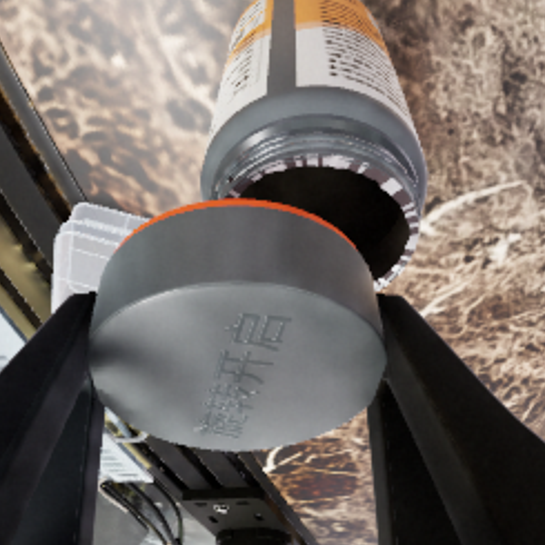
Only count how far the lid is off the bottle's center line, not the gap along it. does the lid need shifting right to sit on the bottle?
yes
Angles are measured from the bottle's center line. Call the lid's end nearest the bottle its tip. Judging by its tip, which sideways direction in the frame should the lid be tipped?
Right
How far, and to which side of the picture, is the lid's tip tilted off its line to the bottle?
5° to the left
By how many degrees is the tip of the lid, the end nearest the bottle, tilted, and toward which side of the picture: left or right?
5° to the left
